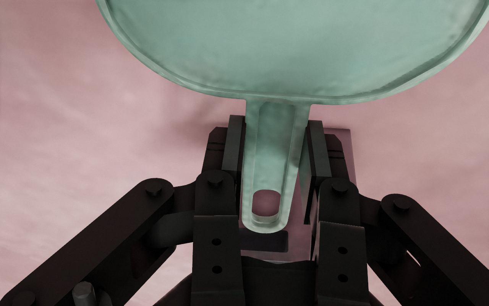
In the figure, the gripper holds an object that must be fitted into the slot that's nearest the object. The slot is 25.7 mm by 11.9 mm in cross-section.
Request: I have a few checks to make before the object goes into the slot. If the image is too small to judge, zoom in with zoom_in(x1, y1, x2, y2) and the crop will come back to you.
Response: zoom_in(160, 106, 360, 306)
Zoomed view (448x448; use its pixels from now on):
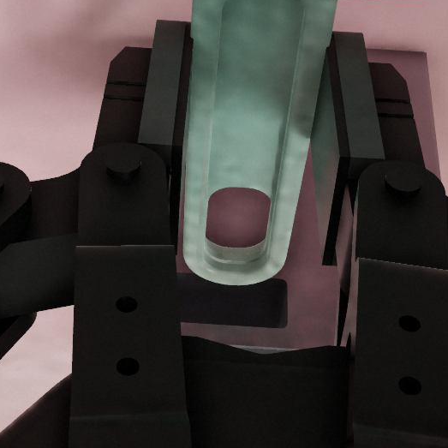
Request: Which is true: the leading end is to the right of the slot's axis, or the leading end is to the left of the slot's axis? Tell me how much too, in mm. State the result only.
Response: 0.1 mm right
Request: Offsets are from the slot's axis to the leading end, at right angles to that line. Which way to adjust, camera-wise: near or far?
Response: Near.
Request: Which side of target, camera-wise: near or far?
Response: Far.
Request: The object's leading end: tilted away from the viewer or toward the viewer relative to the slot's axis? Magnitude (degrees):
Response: 7° toward
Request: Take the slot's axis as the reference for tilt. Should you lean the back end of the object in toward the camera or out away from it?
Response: toward
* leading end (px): (231,272)
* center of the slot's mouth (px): (227,299)
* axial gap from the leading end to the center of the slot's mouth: 3.4 mm
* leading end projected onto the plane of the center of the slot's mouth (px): (230,280)
